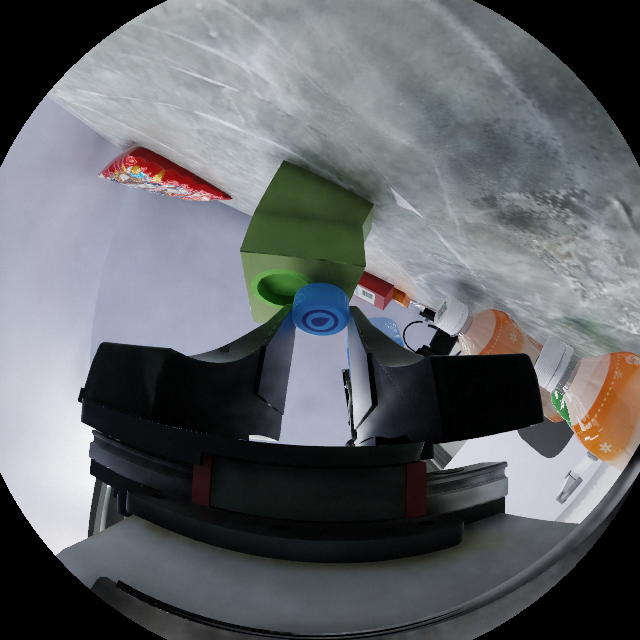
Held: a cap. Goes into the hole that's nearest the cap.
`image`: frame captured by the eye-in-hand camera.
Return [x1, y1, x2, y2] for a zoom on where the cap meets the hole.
[190, 170, 420, 400]
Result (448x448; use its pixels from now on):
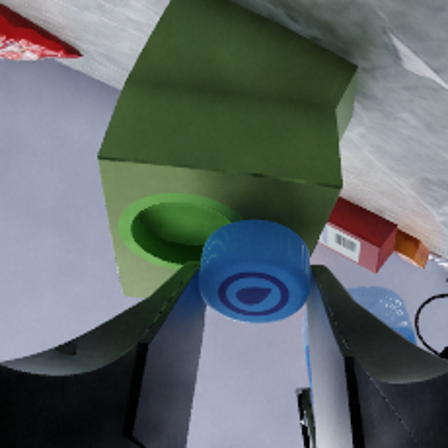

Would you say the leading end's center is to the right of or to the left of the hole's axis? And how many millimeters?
23 mm right

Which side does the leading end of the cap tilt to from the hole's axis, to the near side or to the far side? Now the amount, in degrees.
9.9° to the far side

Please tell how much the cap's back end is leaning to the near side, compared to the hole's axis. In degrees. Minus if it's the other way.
9.9

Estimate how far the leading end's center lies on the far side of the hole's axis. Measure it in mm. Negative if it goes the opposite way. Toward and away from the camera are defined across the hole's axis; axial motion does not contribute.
1
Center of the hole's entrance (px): [184, 236]
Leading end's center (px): [256, 259]
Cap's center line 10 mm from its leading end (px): [254, 284]
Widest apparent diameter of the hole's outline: 109 px
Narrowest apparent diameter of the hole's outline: 62 px
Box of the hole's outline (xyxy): [130, 202, 239, 265]
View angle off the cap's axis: 47.6°
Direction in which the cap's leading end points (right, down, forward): [0.05, -0.78, 0.62]
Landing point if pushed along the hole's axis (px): [256, 245]
